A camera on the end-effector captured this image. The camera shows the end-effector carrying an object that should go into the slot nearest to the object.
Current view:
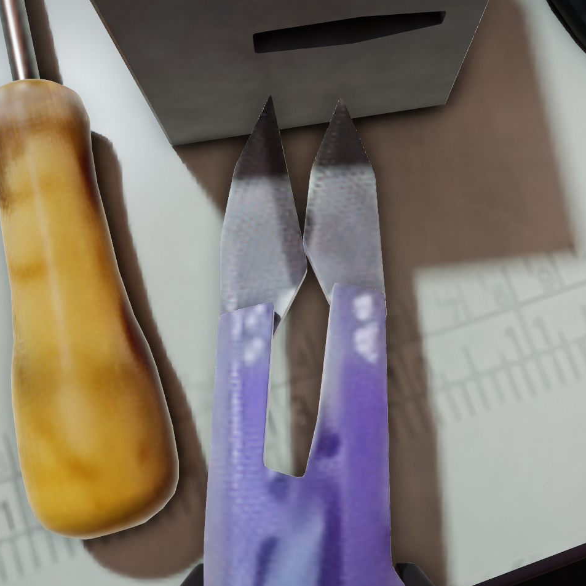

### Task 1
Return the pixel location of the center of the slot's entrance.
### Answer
[349, 31]
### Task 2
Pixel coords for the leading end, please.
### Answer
[305, 96]
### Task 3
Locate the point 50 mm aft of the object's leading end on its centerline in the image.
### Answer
[299, 381]
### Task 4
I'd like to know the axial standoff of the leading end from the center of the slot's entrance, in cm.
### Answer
0.36 cm
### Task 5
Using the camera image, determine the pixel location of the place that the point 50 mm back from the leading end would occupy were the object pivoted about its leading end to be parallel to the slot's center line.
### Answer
[352, 383]
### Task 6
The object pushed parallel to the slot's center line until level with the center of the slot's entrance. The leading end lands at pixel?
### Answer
[302, 77]
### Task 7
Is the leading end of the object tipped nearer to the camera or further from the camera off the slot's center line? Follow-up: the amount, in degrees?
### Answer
further, 10 degrees
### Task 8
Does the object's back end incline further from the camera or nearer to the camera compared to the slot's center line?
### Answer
nearer
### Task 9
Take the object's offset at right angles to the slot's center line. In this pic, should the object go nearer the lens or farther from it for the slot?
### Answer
Nearer
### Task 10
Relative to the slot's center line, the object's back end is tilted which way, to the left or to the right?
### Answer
left
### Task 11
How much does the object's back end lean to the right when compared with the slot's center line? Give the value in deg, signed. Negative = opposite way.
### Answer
-9
